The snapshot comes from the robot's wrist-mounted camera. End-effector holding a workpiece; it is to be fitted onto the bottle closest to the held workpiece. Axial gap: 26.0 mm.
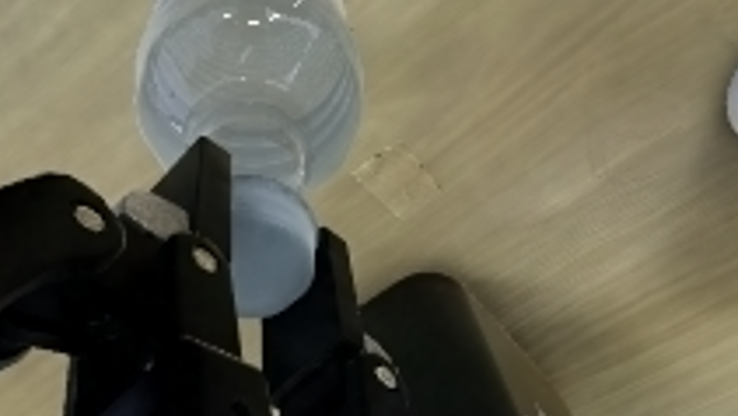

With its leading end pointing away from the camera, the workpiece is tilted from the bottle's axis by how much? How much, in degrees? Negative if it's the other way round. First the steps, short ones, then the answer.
If it were straight, the workpiece would be seen about 34° from end-on
It's seen about 38° from end-on
Its back end leans 38 - 34 = 4° away from the camera, so its leading end points towards the camera
Answer: -4
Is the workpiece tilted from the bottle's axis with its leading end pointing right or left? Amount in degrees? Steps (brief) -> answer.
Leading end at (248, 233)
10 mm back along its center line: (246, 264)
If it were straight, that would be at (247, 262)
The difference has a component of 1.7 px left
At about 5.11 px/mm, that's 1.7 / 5.11 = 0.3 mm
Its back end leans asin(0.3 / 10) = 2° that way, so its leading end points right
Answer: 2° right
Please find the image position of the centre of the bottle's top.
(249, 170)
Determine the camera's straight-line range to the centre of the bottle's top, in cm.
17.8 cm
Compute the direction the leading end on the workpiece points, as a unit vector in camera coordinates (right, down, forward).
[-0.03, -0.65, 0.76]
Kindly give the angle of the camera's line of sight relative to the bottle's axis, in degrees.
29
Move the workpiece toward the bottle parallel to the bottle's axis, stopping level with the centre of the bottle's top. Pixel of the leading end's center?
(249, 171)
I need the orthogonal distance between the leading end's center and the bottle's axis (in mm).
0.3
